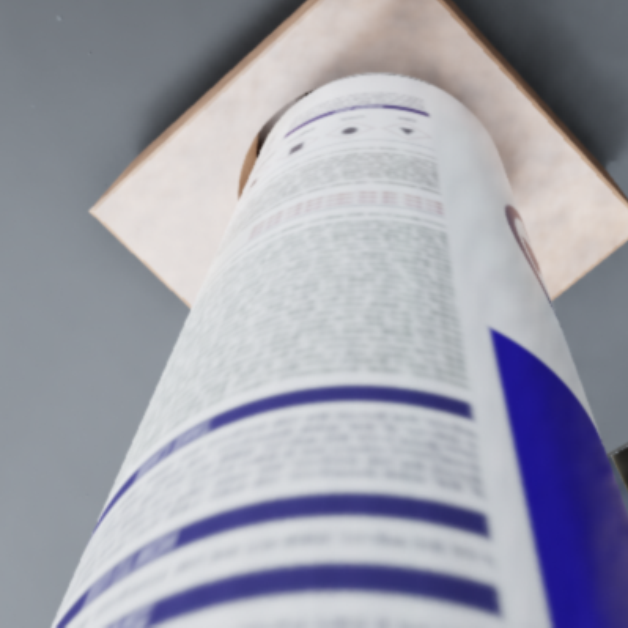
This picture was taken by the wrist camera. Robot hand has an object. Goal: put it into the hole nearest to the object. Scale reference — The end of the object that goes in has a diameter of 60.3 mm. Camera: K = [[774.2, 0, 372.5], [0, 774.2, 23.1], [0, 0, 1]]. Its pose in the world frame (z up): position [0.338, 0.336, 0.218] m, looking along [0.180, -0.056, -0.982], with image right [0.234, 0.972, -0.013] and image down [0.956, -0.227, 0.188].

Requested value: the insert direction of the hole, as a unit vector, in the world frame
[0.00, 0.00, -1.00]
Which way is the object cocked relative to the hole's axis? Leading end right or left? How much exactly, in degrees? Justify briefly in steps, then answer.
Leading end at (379, 185)
50 mm back along its center line: (375, 299)
If it were straight, that would be at (378, 293)
The difference has a component of 2.7 px left
At about 5.46 px/mm, that's 2.7 / 5.46 = 0.5 mm
Its rear end leans asin(0.5 / 50) = 1° that way, so its leading end points right
Answer: Right, 1 deg
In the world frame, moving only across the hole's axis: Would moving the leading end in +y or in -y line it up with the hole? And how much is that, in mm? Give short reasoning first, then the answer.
Move right ≈ -4.5 mm, along [0.27, 0.96, 0.00]
Move away from the camera ≈ 4.6 mm, along [0.96, -0.27, 0.00]
y: -4.5 × 0.96 + 4.6 × -0.27 = -5.6 mm
Answer: -y, 5.6 mm
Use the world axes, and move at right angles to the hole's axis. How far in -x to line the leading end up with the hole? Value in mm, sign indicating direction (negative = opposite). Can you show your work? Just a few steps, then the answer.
Move right ≈ -4.5 mm, along [0.27, 0.96, 0.00]
Move away from the camera ≈ 4.6 mm, along [0.96, -0.27, 0.00]
x: -4.5 × 0.27 + 4.6 × 0.96 = 3.2 mm
Answer: -3.2
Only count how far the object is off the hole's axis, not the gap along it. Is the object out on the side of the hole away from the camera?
No
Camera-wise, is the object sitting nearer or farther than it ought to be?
nearer
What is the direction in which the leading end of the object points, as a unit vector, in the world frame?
[-0.02, 0.02, -1.00]
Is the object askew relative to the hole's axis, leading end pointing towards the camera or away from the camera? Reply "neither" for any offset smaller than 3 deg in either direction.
neither
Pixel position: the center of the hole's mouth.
(360, 200)
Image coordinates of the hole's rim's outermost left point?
(237, 195)
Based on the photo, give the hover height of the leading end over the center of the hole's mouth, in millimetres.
1.2 mm
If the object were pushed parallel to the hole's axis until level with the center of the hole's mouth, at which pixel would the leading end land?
(379, 183)
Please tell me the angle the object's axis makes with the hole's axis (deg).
2 deg
